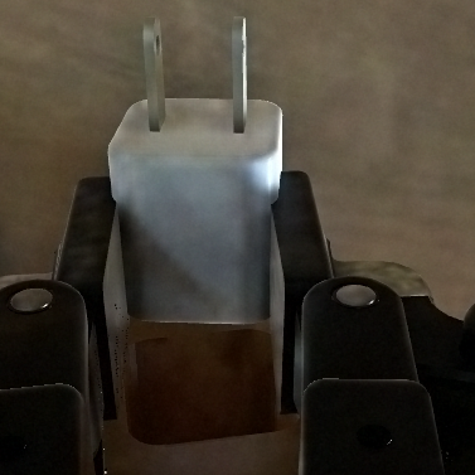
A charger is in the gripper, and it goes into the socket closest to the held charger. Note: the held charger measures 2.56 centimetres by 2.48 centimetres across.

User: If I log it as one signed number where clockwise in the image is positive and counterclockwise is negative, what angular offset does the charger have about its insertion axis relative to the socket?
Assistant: 14°

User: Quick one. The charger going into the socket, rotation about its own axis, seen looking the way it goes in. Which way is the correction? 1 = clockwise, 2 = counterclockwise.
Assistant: 2

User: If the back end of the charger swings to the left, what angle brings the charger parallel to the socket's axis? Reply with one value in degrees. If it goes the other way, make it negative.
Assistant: 0

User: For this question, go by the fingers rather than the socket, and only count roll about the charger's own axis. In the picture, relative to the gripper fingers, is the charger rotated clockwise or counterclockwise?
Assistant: It's rotated clockwise.

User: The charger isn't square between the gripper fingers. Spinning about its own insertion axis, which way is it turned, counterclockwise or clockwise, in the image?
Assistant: clockwise

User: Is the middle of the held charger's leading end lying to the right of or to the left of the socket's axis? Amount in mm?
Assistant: right, 0.2 mm

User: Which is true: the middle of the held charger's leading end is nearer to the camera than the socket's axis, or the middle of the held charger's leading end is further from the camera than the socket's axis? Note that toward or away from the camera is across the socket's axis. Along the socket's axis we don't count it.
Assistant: further

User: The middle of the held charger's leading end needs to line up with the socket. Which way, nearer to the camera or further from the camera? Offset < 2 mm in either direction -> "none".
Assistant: nearer

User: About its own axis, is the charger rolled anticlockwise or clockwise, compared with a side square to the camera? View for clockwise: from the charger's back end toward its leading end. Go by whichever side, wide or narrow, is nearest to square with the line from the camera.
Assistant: clockwise

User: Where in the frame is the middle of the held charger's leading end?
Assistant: [205, 284]

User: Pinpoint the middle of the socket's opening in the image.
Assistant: [207, 381]

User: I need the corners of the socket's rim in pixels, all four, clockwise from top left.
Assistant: [118, 342], [272, 326], [309, 427], [128, 449]

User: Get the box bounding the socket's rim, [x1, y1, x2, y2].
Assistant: [118, 326, 309, 449]

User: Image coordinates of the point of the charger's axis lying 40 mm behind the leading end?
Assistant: [195, 47]

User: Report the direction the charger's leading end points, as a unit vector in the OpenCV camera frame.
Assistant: [0.01, 0.86, 0.52]

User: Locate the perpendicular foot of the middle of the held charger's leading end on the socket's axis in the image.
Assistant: [204, 292]

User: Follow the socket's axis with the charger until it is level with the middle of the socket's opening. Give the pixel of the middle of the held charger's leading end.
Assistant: [208, 373]
